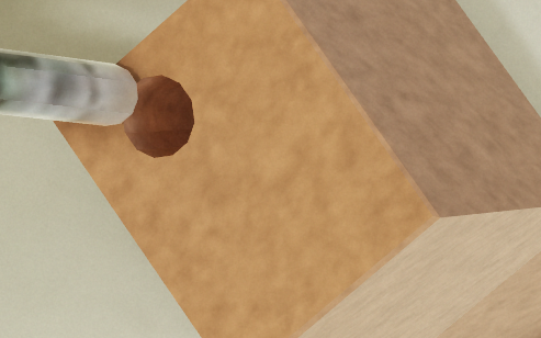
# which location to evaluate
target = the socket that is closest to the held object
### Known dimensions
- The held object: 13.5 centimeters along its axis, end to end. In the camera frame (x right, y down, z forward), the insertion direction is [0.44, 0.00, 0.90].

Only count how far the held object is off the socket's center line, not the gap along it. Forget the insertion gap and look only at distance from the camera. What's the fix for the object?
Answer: Move it toward the camera.
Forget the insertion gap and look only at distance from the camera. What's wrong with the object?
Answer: Too far from the camera.
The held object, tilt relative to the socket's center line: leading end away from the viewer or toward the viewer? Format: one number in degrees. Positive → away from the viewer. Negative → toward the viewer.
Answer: -2.2
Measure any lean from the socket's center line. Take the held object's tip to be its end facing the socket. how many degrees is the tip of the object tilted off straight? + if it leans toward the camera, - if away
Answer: +2.2°
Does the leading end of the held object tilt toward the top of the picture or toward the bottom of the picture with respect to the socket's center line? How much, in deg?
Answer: Down, 4.4°
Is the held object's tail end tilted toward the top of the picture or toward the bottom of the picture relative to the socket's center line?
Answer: Up
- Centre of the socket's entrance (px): (158, 116)
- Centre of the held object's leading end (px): (115, 95)
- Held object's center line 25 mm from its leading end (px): (16, 84)
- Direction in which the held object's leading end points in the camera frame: [0.48, 0.07, 0.88]
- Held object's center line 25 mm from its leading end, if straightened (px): (23, 99)
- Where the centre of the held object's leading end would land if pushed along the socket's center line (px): (128, 94)
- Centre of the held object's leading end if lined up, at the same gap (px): (145, 117)
